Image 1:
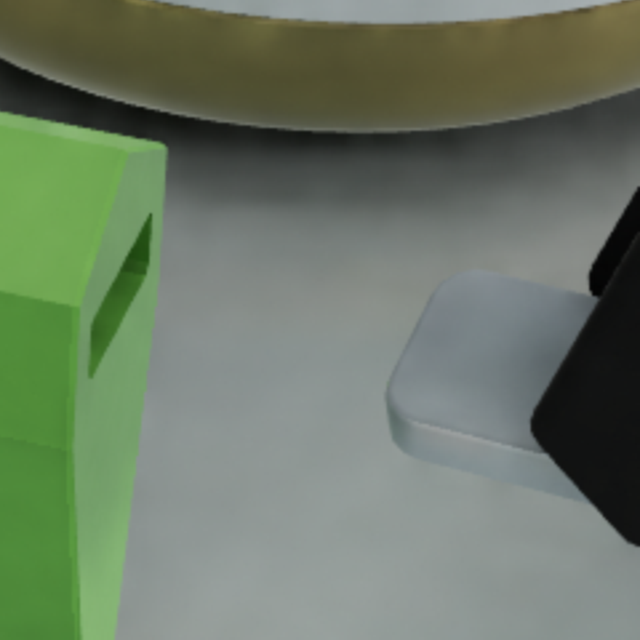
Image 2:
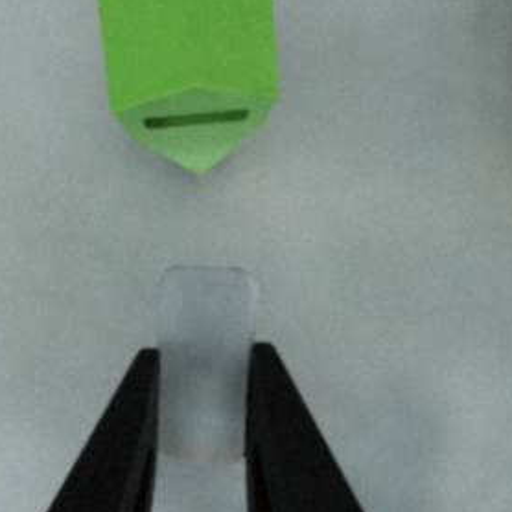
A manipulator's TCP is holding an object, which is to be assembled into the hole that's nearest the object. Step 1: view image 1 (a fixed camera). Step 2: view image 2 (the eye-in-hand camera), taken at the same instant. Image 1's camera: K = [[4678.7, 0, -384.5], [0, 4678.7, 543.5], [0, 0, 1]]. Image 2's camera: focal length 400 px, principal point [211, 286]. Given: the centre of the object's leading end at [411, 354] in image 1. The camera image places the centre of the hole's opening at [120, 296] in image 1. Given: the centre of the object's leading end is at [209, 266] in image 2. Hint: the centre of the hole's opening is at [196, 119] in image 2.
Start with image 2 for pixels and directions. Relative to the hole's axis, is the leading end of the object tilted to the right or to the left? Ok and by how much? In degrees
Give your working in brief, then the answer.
Leading end at [209, 266]
30 mm back along its center line: [203, 425]
If it were straight, that would be at [224, 421]
The difference has a component of 21.2 px to the left
At about 5.27 px/mm, that's 21.2 / 5.27 = 4.0 mm
Its rear end leans asin(4.0 / 30) = 8° that way, so its leading end points to the right
Answer: right, 8 deg
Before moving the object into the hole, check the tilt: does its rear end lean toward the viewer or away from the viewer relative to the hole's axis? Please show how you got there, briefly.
Leading end at [209, 266]
30 mm back along its center line: [203, 425]
If it were straight, that would be at [224, 421]
The difference has a component of 3.5 px toward the viewer
At about 2.43 px/mm, that's 3.5 / 2.43 = 1.4 mm
Its rear end leans asin(1.4 / 30) = 3° that way, so its leading end points away from the viewer
Answer: toward
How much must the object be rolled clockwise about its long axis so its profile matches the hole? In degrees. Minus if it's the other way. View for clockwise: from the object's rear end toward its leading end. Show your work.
Across its leading end, its midline runs from [169, 264] to [252, 268]
Matched to the hole, that would run from [166, 264] to [252, 268]
So it's rolled about 17° anticlockwise
Answer: 17
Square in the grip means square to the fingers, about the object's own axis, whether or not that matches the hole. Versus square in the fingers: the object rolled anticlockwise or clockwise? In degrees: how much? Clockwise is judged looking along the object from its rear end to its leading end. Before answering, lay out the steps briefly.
Across its leading end, its midline runs from [169, 264] to [252, 268]
Square in the fingers, that would run from [166, 264] to [252, 268]
So it's rolled about 18° anticlockwise
Answer: anticlockwise, 18 deg
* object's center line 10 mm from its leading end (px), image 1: [522, 382]
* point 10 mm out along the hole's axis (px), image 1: [231, 318]
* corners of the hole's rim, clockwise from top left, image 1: [152, 208], [148, 270], [88, 385], [91, 322]
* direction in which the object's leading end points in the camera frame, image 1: [-0.87, -0.25, 0.42]
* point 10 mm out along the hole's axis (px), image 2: [201, 177]
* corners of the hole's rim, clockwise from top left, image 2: [140, 118], [250, 108], [246, 120], [146, 129]
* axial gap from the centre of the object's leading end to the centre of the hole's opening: 25.9 mm
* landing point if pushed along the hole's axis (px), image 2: [195, 119]
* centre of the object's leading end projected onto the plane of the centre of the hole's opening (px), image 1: [120, 294]
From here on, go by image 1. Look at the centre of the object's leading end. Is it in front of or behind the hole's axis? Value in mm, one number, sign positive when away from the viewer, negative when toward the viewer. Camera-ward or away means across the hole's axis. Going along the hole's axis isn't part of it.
-0.2
